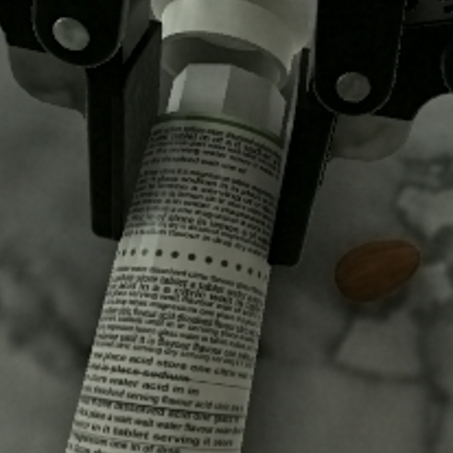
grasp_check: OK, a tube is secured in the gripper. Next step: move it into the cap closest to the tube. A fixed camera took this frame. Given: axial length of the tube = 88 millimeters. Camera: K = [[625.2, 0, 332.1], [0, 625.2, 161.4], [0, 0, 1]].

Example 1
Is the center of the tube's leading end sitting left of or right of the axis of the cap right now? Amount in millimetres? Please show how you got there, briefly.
Leading end at [230, 90], cap at [222, 67]
Gap along the axis ≈ 4.9 mm
Pushed straight in, it lands at [234, 70]
Its miss has a component of 12.8 px right
Scale that way ≈ 4.74 px/mm
Offset = 12.8 / 4.74 = 2.7 mm
=> Right, 2.7 mm

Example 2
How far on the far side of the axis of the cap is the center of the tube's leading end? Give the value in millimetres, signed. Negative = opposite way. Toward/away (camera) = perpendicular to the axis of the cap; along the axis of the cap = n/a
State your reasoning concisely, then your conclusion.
Leading end at [230, 90], cap at [222, 67]
Gap along the axis ≈ 4.9 mm
Pushed straight in, it lands at [234, 70]
Its miss has a component of 0.4 px farther from the camera
Scale that way ≈ 2.07 px/mm
Offset = 0.4 / 2.07 = 0.2 mm
=> 0.2

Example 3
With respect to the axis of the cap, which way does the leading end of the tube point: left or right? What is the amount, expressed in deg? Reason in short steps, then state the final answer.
Leading end at [230, 90]
50 mm back along its center line: [180, 330]
If it were straight, that would be at [183, 331]
The difference has a component of 3.0 px left
At about 5.49 px/mm, that's 3.0 / 5.49 = 0.5 mm
Its back end leans asin(0.5 / 50) = 1° that way, so its leading end points right
=> Right, 1°

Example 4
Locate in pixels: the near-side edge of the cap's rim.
[227, 39]

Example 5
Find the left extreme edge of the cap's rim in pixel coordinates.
[162, 54]

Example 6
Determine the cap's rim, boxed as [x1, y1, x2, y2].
[163, 35, 280, 93]

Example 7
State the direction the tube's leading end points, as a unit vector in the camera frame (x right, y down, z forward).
[0.13, -0.93, 0.35]

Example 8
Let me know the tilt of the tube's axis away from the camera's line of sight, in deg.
64°
